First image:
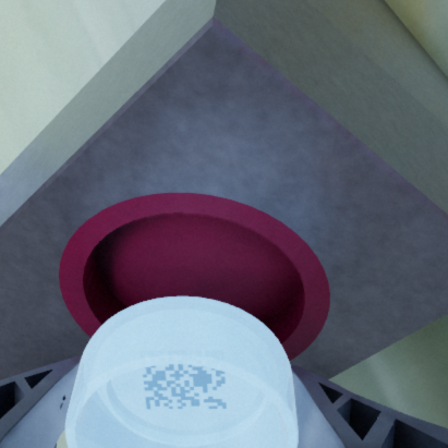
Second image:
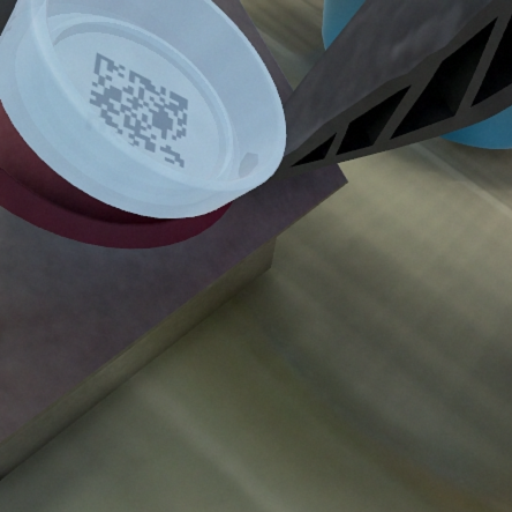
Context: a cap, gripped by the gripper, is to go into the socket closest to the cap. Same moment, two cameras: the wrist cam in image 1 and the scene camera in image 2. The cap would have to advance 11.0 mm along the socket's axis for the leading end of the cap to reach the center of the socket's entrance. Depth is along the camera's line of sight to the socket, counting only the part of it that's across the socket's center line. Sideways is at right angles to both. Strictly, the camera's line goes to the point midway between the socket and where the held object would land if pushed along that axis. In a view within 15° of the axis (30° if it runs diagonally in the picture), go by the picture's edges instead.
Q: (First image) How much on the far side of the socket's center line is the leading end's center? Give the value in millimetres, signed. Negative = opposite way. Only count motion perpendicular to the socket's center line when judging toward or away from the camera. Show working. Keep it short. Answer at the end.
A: The first image: leading end at [186, 372], socket at [192, 296]
The second image: leading end at [139, 116], socket at [116, 116]
Let g be the gap along the axis, d the offset away from the first image's camera, and s the offset to the right in the first image
s ≈ 0.8 mm
In the first image it looks 11.4 mm out along the axis: 0.75 g + 0.66 d = 11.4
In the second image it looks 2.0 mm out along the axis: 0.52 g - 0.83 d + 0.22 s = 2.0
Solving: g = 11.0 mm, d = 4.7 mm
=> 4.7
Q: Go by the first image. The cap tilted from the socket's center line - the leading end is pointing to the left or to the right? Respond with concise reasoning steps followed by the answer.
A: Leading end at [186, 372]
10 mm back along its center line: [182, 426]
If it were straight, that would be at [177, 431]
The difference has a component of 4.1 px to the right
At about 7.01 px/mm, that's 4.1 / 7.01 = 0.6 mm
Its back end leans asin(0.6 / 10) = 3° that way, so its leading end points to the left
=> left
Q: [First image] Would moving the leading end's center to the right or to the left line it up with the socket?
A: left
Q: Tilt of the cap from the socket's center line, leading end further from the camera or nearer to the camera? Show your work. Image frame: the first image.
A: Leading end at [186, 372]
10 mm back along its center line: [182, 426]
If it were straight, that would be at [177, 431]
The difference has a component of 5.1 px nearer to the camera
At about 3.98 px/mm, that's 5.1 / 3.98 = 1.3 mm
Its back end leans asin(1.3 / 10) = 7° that way, so its leading end points further from the camera
=> further
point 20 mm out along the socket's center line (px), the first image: [175, 404]
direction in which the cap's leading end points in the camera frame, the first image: [0.02, -0.48, 0.88]
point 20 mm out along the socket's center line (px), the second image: [170, 61]
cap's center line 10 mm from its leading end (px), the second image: [176, 84]
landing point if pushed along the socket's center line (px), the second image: [111, 142]
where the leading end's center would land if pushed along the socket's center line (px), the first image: [194, 316]
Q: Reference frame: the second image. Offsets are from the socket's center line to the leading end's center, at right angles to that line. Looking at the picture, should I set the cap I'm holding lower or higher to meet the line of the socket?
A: higher
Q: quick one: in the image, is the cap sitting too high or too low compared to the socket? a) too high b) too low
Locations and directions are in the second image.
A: b
